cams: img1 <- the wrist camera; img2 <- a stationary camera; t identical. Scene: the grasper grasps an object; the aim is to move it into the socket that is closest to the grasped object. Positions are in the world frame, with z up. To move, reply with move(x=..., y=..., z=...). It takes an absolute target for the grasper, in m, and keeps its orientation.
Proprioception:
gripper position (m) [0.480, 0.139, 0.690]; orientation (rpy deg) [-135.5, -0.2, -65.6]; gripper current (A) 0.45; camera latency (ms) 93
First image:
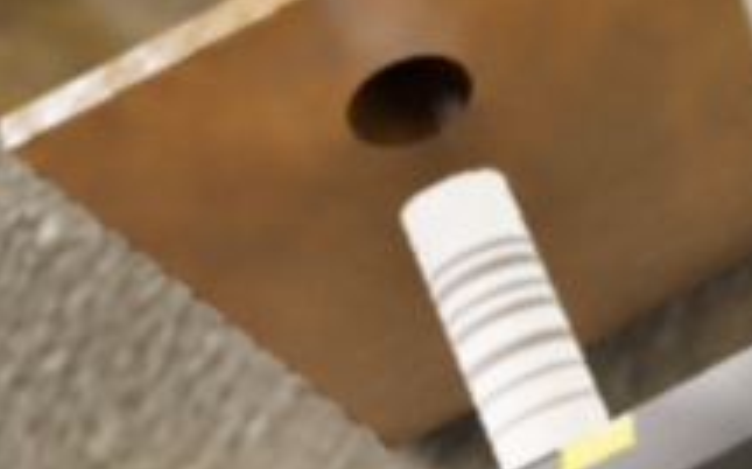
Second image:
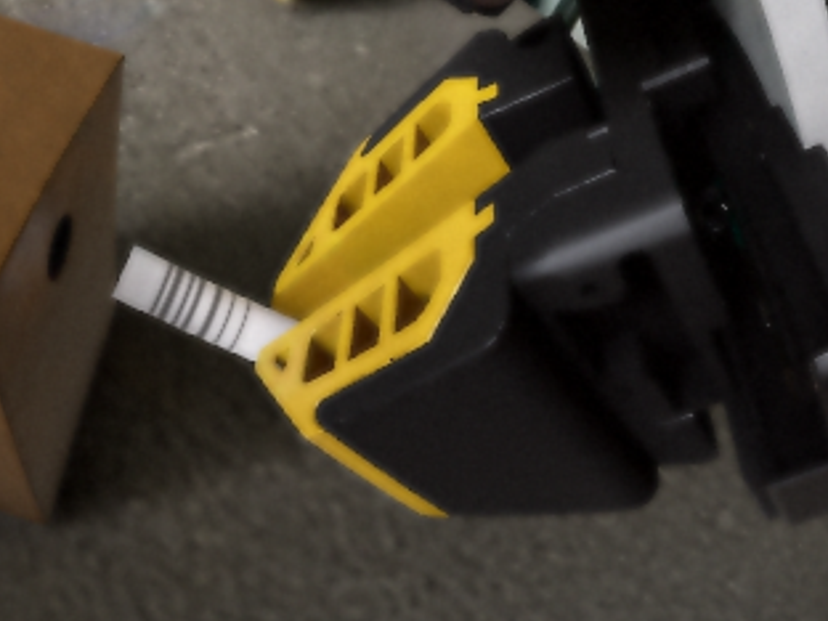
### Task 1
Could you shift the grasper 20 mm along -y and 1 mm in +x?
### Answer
move(x=0.481, y=0.119, z=0.690)

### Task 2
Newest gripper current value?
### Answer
0.45 A
